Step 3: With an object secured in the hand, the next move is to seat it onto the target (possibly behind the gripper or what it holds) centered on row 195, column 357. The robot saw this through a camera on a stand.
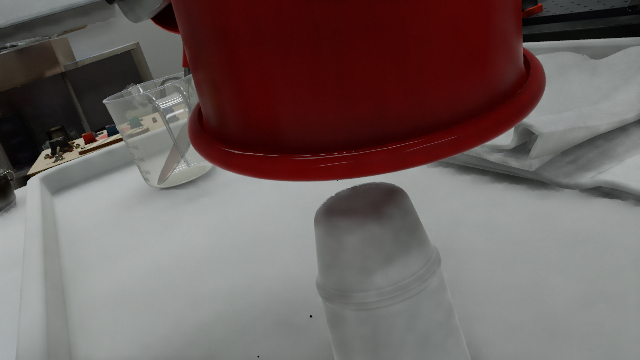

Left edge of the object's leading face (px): [193, 132]
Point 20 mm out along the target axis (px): [338, 129]
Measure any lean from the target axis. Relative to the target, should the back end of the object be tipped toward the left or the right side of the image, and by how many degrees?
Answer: Toward the left side, 6 degrees
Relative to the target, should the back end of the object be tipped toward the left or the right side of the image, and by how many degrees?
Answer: Toward the left side, 6 degrees
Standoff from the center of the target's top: 26.3 mm
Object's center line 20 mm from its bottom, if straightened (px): [341, 26]
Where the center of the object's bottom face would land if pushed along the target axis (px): [384, 190]
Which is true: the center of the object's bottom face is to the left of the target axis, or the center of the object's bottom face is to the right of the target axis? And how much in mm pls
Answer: Right, 7.8 mm
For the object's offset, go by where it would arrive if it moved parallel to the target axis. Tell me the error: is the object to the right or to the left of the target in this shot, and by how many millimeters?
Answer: To the right, 7.8 millimeters
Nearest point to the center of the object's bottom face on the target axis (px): [332, 108]
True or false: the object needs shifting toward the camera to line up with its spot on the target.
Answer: False
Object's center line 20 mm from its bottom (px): [349, 26]
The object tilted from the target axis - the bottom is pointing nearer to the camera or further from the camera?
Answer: Further
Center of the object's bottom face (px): [361, 101]
